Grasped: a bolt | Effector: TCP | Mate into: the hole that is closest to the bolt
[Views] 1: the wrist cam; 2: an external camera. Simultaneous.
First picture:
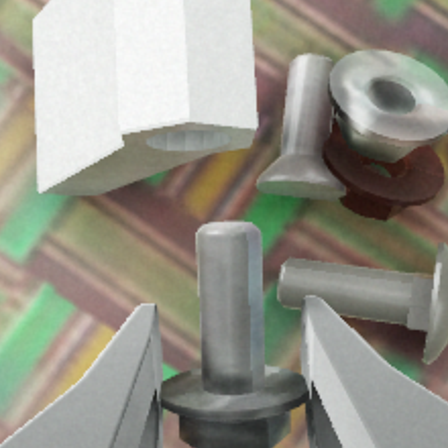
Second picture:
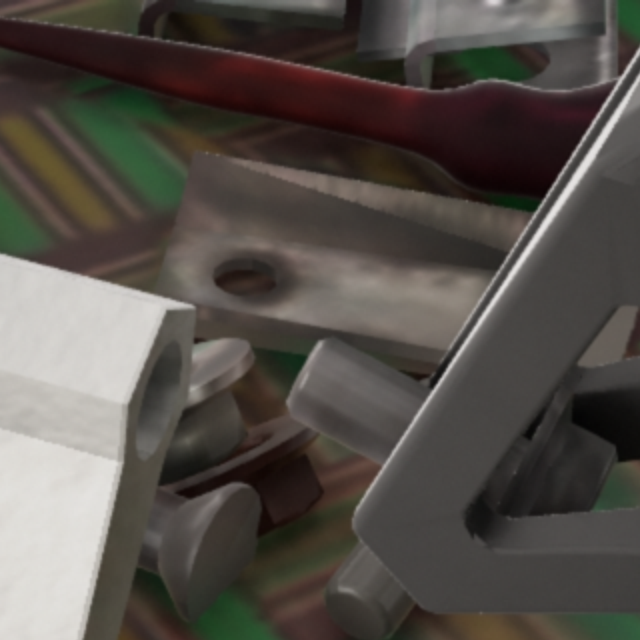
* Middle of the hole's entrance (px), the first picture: (188, 141)
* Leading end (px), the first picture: (228, 224)
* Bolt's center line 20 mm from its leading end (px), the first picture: (232, 346)
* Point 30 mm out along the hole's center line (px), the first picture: (198, 322)
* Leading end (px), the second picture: (302, 372)
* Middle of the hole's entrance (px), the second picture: (159, 400)
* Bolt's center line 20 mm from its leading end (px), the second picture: (459, 454)
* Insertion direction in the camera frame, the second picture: [-0.94, -0.25, 0.22]
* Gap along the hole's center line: 15.0 mm
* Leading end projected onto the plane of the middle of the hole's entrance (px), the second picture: (179, 338)
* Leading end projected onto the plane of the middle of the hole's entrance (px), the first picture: (223, 132)
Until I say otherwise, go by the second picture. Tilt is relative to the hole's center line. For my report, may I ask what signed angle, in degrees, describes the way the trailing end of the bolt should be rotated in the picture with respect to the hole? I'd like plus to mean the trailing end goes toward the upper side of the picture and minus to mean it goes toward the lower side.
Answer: +13°
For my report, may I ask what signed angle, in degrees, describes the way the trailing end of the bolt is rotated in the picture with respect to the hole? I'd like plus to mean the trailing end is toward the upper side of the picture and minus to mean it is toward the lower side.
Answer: -13°
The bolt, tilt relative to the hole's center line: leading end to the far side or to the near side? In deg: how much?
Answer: Near side, 9°
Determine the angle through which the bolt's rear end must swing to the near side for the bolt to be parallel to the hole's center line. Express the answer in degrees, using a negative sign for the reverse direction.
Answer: 9
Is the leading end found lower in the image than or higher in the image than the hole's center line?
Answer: Higher
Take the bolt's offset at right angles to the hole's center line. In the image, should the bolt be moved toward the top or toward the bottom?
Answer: Bottom
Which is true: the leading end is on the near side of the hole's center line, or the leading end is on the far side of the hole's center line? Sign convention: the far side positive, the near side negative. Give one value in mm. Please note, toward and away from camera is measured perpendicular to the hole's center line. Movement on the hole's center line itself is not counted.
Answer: 1.4
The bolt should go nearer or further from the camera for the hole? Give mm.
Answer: Nearer, 1.4 mm.
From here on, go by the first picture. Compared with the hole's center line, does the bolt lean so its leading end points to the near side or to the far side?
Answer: Near side
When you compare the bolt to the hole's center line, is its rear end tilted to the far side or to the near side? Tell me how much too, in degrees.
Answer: Far side, 15°
